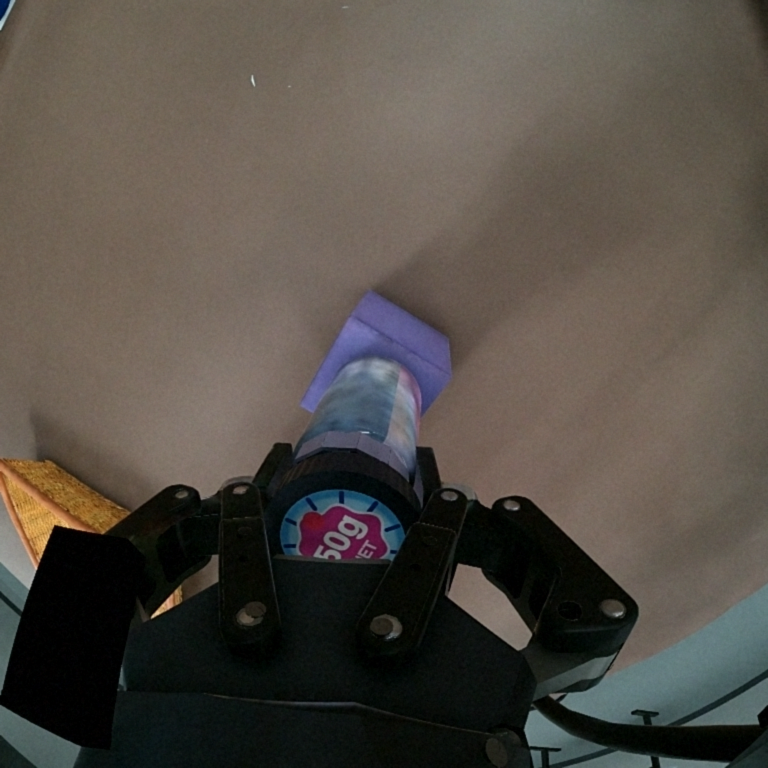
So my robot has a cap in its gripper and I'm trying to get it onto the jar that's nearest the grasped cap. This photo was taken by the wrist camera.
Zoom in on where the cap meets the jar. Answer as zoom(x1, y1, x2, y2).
zoom(270, 400, 500, 630)
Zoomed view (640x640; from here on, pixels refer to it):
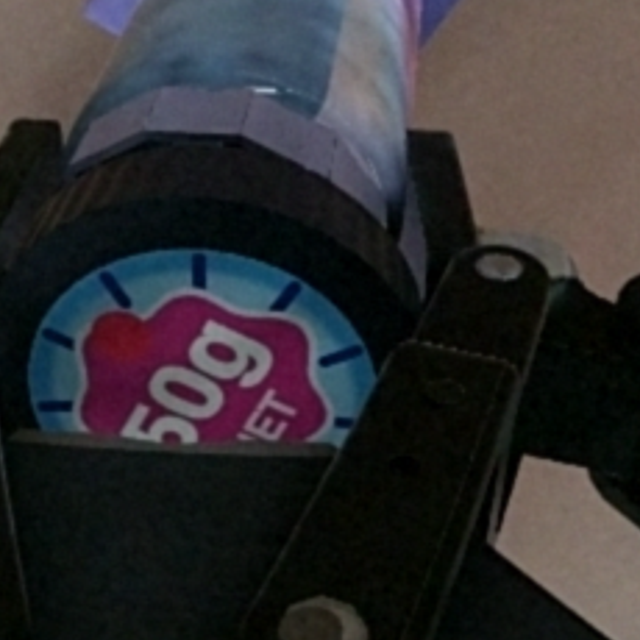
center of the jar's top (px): x=210, y=271
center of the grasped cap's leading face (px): x=211, y=336
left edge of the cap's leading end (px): x=6, y=279
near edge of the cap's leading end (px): x=261, y=151
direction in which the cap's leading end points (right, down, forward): [0.01, -0.23, 0.97]
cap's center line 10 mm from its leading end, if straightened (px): x=194, y=396
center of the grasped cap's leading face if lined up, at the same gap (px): x=192, y=331

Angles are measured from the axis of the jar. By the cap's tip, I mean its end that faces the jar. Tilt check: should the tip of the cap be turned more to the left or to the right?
right

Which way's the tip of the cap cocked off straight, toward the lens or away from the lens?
Away

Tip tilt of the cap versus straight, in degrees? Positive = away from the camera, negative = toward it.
+14°

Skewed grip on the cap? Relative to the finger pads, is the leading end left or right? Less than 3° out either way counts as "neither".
neither
